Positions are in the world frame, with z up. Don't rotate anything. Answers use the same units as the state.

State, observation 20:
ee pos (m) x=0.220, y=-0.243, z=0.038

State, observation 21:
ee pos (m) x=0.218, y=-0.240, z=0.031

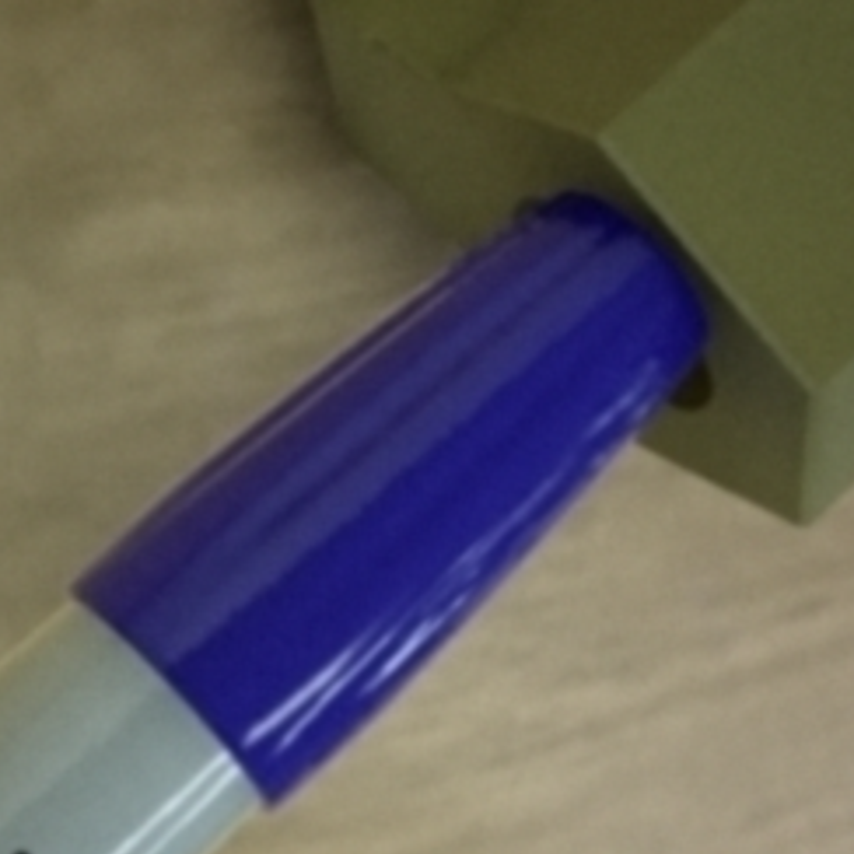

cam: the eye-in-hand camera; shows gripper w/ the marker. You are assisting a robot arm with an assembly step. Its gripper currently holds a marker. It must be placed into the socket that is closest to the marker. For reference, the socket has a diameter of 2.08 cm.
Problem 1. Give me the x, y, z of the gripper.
x=0.218, y=-0.240, z=0.031
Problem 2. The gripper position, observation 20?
x=0.220, y=-0.243, z=0.038
